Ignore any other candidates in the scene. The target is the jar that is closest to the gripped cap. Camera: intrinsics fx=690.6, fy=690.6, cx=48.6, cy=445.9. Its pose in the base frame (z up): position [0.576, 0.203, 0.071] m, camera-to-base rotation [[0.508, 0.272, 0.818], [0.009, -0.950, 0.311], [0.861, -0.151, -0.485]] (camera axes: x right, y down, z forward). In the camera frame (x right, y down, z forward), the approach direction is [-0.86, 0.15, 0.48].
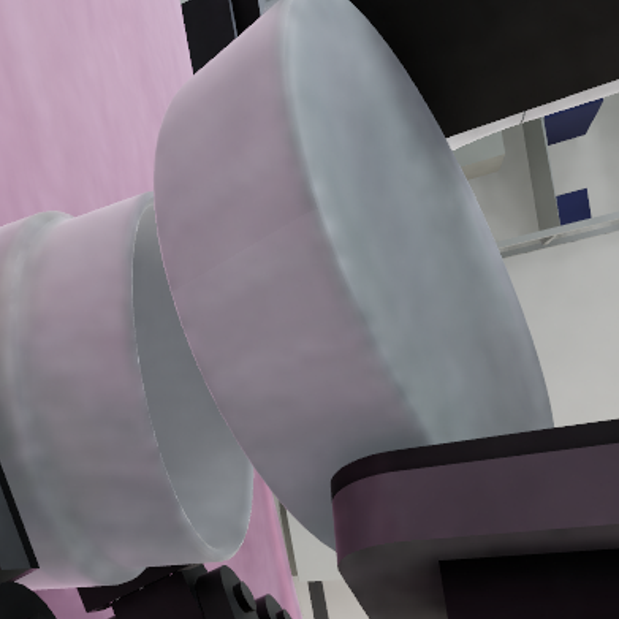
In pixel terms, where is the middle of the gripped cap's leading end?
(314, 314)
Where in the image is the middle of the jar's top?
(203, 376)
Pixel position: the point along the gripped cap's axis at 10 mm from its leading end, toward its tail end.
(408, 271)
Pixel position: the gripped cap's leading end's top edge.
(223, 85)
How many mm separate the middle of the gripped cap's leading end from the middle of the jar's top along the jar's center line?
14.6 mm
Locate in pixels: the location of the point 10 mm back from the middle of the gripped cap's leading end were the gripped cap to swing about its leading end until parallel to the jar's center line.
(418, 290)
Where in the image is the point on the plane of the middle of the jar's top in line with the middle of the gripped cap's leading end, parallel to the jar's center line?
(185, 344)
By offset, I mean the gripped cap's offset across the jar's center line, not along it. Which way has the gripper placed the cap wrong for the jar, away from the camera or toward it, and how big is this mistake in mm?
Toward the camera, 4.9 mm.
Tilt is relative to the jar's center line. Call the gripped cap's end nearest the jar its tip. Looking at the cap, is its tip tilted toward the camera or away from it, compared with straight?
away
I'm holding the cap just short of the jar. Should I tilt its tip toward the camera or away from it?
Toward the camera.
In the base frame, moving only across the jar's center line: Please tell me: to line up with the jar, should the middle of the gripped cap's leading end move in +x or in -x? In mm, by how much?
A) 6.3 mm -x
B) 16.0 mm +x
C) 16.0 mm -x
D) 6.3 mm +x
D
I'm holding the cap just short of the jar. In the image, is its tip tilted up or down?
Down
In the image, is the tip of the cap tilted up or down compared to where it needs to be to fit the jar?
down
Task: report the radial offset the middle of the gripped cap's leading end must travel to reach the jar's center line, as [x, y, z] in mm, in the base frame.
[6.3, -1.7, 0.0]
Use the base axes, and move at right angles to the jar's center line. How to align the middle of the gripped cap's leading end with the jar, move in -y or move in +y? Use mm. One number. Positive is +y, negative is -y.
-1.7
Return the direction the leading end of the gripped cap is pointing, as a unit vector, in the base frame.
[0.32, -0.06, -0.95]
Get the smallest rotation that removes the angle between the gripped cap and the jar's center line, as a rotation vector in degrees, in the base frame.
[3, 18, 0]
